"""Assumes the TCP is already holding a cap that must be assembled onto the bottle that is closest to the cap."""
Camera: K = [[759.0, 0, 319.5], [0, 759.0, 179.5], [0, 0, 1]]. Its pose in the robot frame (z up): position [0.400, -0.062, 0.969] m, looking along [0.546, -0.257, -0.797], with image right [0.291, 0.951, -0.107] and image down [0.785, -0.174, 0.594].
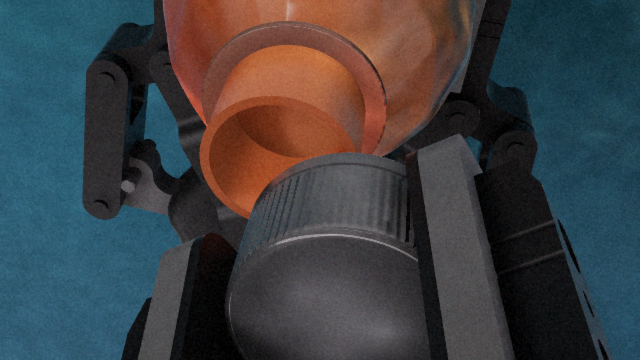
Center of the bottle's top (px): (278, 165)
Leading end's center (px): (353, 244)
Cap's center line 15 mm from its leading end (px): (343, 316)
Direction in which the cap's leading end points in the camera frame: [0.11, -0.53, 0.84]
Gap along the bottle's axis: 14.6 mm
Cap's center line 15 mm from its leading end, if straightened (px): (344, 323)
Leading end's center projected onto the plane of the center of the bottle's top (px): (359, 182)
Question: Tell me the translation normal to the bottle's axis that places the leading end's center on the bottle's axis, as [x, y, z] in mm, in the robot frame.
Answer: [-5.7, -11.5, 0.0]
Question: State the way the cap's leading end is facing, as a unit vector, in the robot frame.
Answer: [0.08, -0.02, -1.00]
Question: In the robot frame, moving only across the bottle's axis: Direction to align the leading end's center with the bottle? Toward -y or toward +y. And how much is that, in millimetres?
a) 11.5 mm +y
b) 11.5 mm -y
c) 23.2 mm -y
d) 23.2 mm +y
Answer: b
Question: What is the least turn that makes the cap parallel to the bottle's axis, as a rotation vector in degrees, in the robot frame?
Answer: [1, 5, 0]
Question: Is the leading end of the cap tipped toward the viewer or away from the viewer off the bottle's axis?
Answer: Away
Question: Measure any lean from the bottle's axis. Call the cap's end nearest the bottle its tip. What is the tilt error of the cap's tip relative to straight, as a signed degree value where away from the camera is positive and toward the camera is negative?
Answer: +5°
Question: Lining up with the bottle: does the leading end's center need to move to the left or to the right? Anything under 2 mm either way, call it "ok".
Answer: Left
